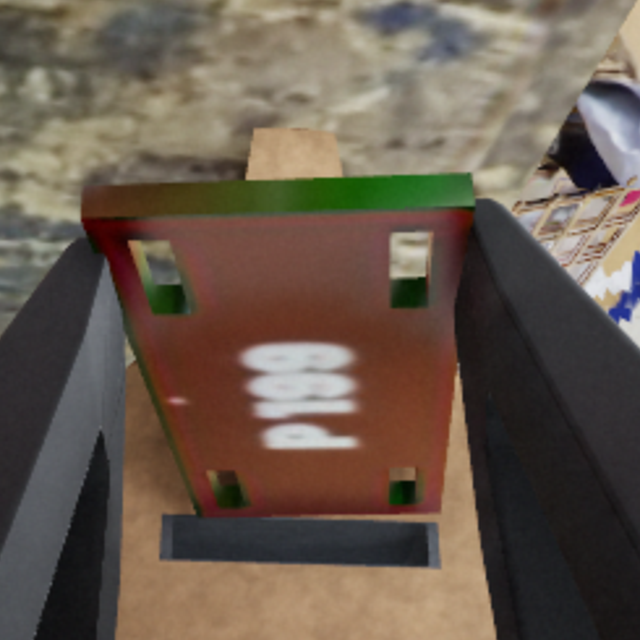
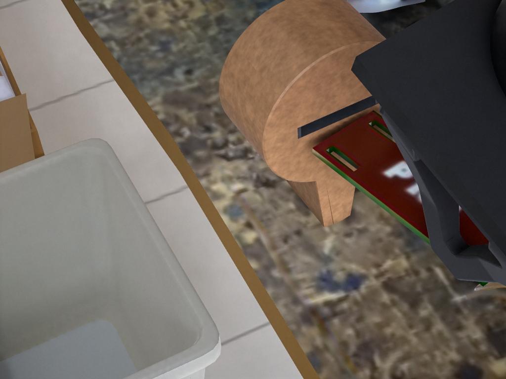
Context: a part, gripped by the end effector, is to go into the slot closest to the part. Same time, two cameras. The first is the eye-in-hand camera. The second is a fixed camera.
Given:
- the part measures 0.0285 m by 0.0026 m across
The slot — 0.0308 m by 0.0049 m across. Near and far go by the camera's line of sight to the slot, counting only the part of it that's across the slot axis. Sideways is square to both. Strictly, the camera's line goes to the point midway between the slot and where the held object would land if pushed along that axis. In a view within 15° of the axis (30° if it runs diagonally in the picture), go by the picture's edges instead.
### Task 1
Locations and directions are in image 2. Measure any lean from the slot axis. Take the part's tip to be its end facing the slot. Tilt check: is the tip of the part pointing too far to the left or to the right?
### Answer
left

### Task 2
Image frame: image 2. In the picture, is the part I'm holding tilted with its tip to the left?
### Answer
Yes

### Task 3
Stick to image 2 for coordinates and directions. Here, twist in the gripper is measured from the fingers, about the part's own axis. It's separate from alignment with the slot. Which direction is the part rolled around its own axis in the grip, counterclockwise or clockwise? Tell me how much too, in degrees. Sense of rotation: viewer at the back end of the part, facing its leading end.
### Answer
clockwise, 2 degrees

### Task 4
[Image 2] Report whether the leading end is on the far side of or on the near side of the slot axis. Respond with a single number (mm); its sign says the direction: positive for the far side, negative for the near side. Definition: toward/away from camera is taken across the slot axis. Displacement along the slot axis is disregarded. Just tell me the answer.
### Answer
+1.5

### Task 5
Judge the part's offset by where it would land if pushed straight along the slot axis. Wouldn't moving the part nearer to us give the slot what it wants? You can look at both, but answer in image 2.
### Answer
Yes

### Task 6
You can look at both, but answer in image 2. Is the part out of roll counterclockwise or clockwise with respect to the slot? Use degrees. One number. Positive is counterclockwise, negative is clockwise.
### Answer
0
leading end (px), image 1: (318,504)
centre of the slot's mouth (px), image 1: (300,540)
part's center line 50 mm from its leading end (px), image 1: (296,347)
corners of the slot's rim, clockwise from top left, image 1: (172,515), (426,523), (429,566), (171,558)
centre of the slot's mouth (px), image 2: (338,115)
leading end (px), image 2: (343,131)
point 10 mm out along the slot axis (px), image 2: (354,132)
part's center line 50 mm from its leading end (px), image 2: (445,207)
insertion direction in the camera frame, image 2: [-0.49, -0.63, 0.61]
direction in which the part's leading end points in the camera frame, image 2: [-0.62, -0.52, 0.59]
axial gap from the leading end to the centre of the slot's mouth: 5.4 mm
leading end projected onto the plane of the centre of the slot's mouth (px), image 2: (335,122)
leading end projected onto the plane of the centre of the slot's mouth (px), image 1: (313,519)
